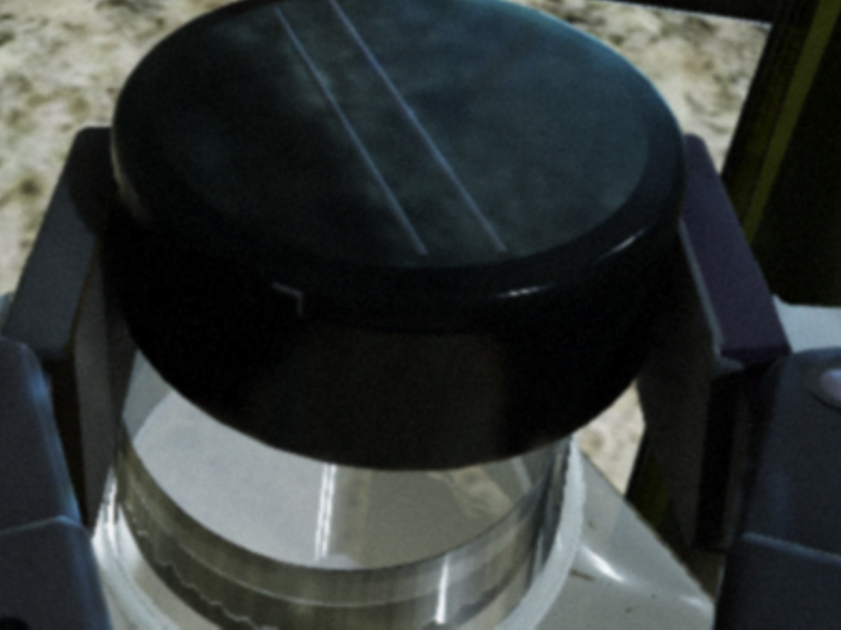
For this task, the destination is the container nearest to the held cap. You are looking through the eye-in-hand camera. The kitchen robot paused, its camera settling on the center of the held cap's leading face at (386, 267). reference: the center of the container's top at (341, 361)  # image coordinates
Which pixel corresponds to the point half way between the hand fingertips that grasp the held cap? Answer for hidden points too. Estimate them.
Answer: (386, 193)
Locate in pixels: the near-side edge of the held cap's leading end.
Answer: (370, 475)
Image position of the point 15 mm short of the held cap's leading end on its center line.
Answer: (397, 146)
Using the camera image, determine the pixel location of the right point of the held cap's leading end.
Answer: (655, 292)
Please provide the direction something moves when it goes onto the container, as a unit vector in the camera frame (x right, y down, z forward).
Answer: [-0.05, 0.78, 0.62]
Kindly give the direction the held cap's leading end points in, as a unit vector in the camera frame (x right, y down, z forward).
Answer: [-0.05, 0.87, 0.49]
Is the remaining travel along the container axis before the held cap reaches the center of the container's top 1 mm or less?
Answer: no
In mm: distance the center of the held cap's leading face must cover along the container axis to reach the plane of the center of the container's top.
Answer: 8.9 mm
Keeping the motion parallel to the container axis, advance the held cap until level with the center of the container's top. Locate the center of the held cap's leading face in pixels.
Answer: (380, 323)
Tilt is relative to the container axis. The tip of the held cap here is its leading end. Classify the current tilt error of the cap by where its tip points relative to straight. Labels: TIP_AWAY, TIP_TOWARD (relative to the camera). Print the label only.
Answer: TIP_TOWARD
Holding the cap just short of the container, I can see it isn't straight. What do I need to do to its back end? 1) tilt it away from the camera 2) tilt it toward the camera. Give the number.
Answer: 2
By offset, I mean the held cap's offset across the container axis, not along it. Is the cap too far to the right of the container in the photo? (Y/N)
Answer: Y
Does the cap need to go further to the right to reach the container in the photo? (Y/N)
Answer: N
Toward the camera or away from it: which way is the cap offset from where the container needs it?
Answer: Away
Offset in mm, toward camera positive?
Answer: -5.4 mm
